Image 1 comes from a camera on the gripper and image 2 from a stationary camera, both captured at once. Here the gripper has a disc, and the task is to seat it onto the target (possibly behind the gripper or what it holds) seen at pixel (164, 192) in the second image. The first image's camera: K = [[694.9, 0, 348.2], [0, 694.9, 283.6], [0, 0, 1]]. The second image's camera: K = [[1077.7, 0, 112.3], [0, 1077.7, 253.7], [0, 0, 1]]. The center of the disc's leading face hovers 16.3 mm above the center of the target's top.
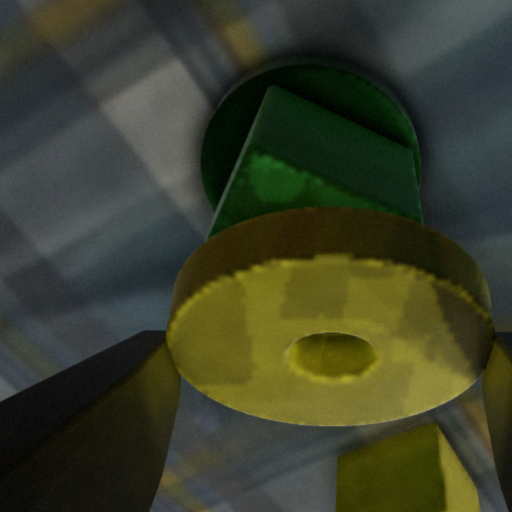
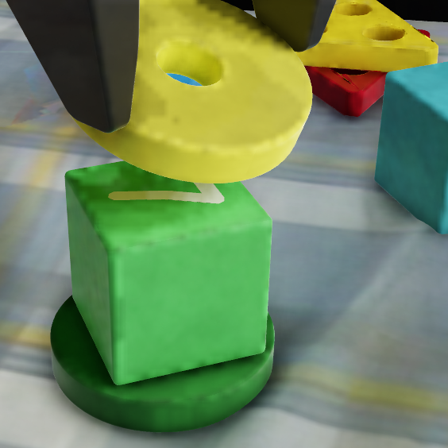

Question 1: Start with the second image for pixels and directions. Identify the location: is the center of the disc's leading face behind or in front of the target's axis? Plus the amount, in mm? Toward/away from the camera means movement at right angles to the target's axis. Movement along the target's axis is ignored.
Behind, 5.3 mm

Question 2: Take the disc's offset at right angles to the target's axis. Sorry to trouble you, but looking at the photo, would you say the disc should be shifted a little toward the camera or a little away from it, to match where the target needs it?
toward

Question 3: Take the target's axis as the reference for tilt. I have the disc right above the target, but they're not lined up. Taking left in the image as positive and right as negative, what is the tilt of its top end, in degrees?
-15°

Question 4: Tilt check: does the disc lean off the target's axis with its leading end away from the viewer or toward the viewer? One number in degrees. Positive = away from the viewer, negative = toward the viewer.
14

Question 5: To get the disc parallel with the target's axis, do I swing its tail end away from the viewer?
Yes

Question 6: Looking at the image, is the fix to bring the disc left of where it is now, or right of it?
The fix is to bring it left.

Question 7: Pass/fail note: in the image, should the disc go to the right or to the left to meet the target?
To the left
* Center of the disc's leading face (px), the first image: (332, 309)
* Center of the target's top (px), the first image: (300, 260)
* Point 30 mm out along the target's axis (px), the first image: (283, 384)
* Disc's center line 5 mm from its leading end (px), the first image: (331, 340)
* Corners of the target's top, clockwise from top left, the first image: (247, 142), (427, 223), (344, 357), (182, 295)
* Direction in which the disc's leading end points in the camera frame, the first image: [-0.01, -0.81, 0.59]
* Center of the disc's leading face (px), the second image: (178, 96)
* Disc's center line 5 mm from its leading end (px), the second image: (186, 74)
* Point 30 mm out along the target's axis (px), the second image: (162, 35)
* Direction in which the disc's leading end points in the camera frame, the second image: [-0.22, 0.66, 0.72]
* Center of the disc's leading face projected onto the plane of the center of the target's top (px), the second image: (178, 177)
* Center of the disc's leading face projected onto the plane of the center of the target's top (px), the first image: (335, 251)

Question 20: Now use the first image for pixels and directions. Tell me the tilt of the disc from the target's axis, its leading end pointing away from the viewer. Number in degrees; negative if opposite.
-20

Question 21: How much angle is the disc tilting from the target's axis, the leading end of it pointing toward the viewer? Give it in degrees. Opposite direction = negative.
20

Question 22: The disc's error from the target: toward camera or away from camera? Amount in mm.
Toward camera, 2.4 mm.

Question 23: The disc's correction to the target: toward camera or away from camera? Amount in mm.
Away from camera, 2.4 mm.

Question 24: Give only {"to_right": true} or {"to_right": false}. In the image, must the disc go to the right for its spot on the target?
{"to_right": false}

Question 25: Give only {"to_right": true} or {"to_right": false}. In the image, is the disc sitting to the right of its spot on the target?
{"to_right": true}
